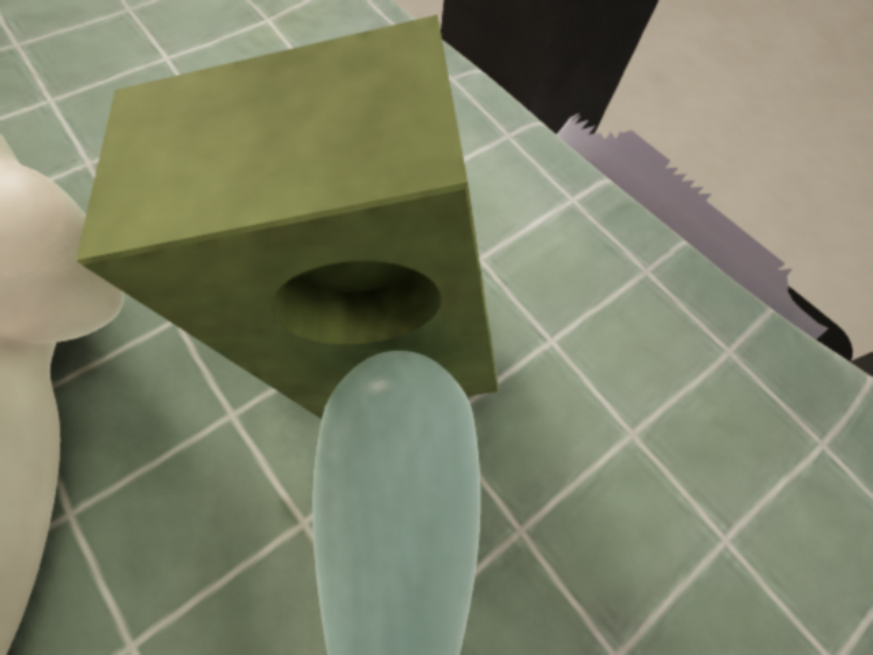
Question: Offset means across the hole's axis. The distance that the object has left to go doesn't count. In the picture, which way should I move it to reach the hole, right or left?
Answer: left

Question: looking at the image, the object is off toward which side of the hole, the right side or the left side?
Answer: the right side

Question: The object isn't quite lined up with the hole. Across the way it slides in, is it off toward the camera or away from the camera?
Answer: away

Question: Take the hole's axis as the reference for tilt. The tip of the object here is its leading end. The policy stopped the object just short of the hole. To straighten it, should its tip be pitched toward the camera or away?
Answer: Its tip should be pitched away from the camera.

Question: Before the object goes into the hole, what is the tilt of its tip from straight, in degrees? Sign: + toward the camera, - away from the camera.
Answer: +6°

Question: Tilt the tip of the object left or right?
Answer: Left

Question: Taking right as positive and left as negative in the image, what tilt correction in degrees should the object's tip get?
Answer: -6°

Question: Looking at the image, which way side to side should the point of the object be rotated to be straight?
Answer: Left
